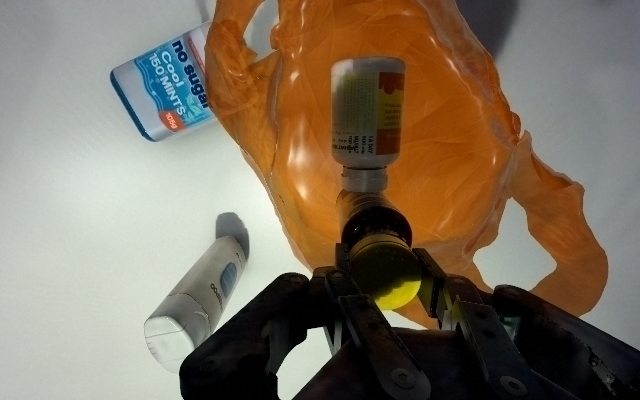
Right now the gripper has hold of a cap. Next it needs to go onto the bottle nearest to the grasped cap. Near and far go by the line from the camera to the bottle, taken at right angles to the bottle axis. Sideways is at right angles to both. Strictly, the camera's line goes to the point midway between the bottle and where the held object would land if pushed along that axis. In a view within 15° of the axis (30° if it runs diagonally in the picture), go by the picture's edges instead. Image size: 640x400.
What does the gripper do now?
Swing the cap's back end 3° away from the viewer, pivoting on its leading end. Shift the cap 0.004 m to the right and 0.002 m away from the viewer. Then push it straight on.
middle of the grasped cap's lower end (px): [379, 265]
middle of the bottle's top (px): [384, 258]
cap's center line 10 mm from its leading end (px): [383, 274]
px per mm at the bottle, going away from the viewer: 1.4
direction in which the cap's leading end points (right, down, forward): [0.03, -0.25, 0.97]
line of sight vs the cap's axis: 30°
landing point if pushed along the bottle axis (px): [376, 257]
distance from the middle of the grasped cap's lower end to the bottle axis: 0.005 m
